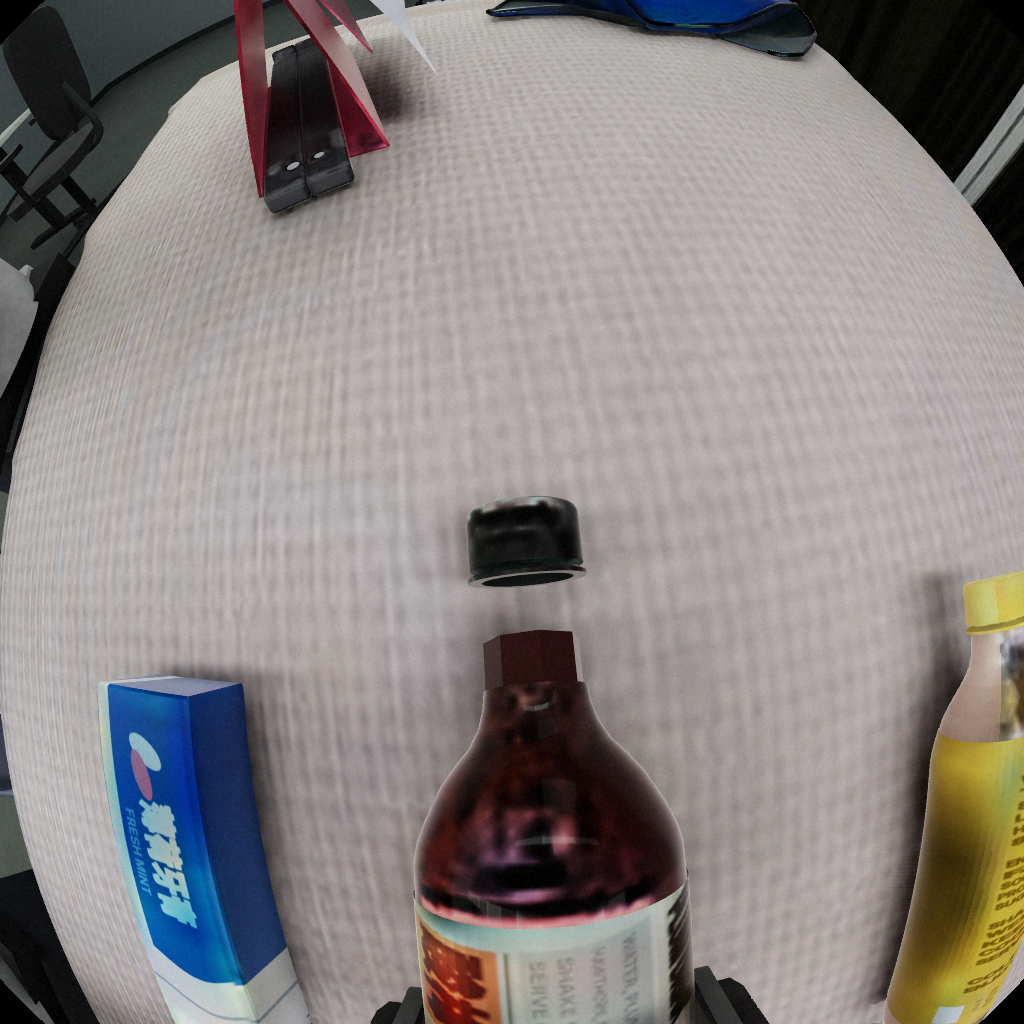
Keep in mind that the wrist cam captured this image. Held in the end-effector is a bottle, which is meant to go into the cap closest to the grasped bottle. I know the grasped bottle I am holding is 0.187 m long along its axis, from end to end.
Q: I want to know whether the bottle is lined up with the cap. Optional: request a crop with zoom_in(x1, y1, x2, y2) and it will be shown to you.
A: zoom_in(280, 490, 790, 1000)
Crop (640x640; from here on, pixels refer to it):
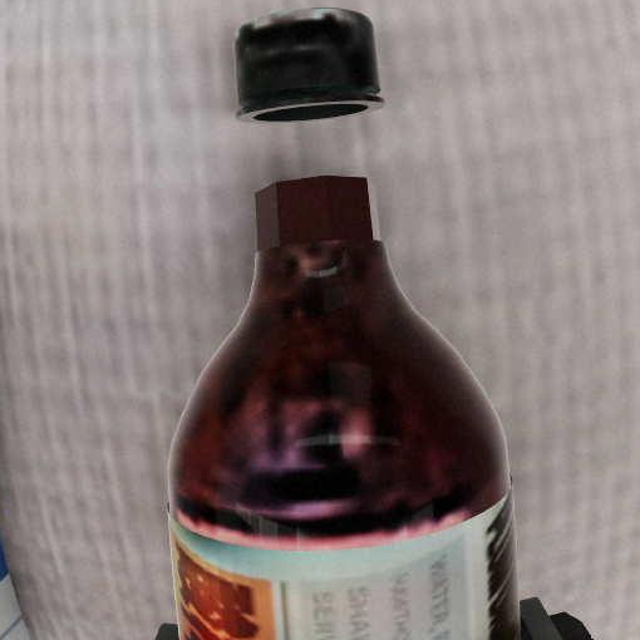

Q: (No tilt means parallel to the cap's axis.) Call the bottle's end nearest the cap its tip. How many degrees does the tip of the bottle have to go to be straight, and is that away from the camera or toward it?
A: 14°, toward the camera

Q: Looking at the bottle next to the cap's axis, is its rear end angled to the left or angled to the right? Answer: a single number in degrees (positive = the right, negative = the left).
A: 0

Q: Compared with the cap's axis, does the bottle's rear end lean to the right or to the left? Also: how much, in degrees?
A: 0°

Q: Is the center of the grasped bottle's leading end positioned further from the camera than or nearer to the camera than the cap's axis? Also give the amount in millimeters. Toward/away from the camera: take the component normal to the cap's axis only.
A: further, 1.8 mm
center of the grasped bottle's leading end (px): [315, 190]
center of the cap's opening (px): [311, 113]
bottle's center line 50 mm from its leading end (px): [335, 442]
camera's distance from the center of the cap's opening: 11.9 cm
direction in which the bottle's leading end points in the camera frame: [-0.07, -0.87, 0.48]
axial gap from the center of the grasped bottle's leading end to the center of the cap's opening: 15.2 mm
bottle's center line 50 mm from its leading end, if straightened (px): [336, 425]
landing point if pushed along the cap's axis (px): [308, 114]
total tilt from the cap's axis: 14°
